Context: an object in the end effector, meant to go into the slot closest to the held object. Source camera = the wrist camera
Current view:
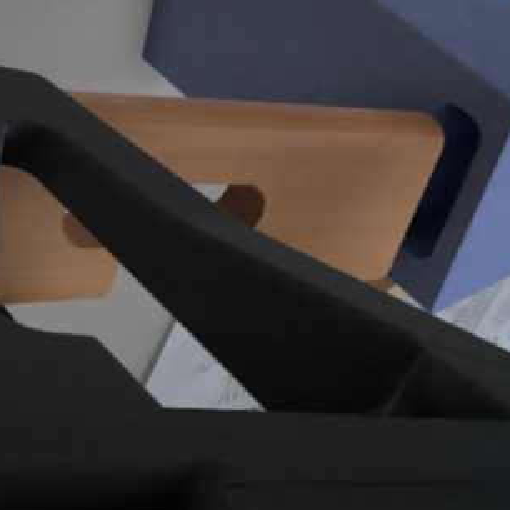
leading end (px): [397, 197]
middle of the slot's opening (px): [434, 184]
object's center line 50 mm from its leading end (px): [127, 198]
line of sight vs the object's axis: 43°
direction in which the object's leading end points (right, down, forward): [0.76, 0.00, 0.65]
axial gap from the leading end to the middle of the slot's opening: 8.9 mm
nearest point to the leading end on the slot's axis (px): [396, 198]
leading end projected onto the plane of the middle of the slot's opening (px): [434, 182]
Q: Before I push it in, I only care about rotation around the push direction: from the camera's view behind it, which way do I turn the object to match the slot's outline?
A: Clockwise
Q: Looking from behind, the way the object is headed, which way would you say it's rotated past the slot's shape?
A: Counterclockwise.
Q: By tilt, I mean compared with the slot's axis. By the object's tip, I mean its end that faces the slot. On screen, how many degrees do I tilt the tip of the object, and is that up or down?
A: 14°, up
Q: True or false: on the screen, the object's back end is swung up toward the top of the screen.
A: True
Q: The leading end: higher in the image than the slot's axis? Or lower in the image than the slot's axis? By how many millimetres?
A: higher, 0.2 mm
